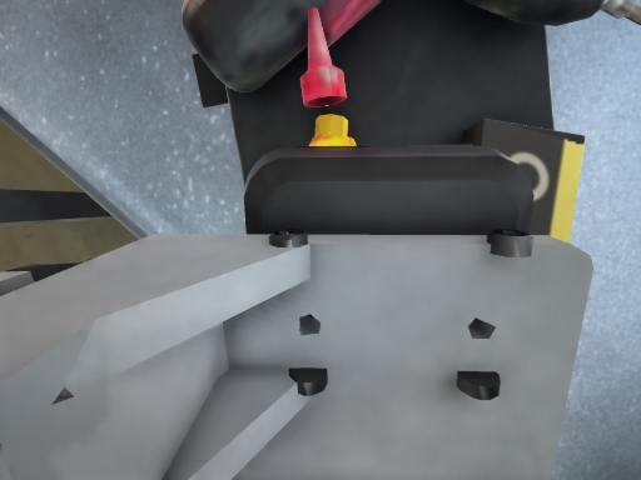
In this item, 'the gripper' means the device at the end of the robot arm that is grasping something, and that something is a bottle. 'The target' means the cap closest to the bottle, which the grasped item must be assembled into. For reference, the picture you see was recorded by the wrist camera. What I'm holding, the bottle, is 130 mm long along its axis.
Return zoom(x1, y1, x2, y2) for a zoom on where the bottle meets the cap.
zoom(280, 30, 410, 160)
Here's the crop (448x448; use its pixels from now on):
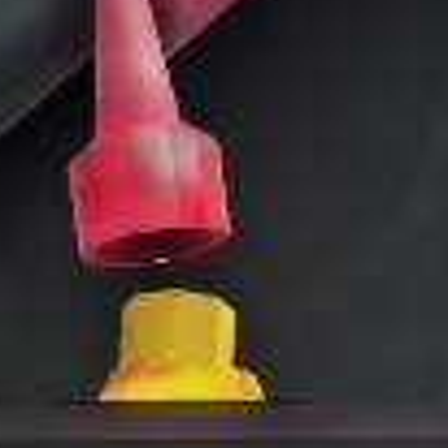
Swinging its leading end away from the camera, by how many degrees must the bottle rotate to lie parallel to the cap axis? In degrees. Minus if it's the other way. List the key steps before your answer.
If it were straight, the bottle would be seen about 81° from end-on
It's seen about 70° from end-on
Its rear end leans 81 - 70 = 11° toward the camera, so its leading end points away from the camera
Answer: -11
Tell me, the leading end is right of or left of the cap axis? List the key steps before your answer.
Leading end at (178, 311), cap at (154, 245)
Gap along the axis ≈ 8.2 mm
Pushed straight in, it lands at (171, 248)
Its miss has a component of 16.2 px right
Scale that way ≈ 7.46 px/mm
Offset = 16.2 / 7.46 = 2.2 mm
Answer: Right
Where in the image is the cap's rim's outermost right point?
(218, 236)
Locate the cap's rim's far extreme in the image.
(156, 259)
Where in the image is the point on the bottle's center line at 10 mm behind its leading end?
(174, 383)
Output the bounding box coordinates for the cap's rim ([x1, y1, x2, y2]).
[92, 227, 217, 261]
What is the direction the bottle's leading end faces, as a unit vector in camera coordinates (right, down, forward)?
[0.05, -1.00, -0.01]
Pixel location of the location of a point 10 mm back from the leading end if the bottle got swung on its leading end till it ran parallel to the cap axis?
(187, 385)
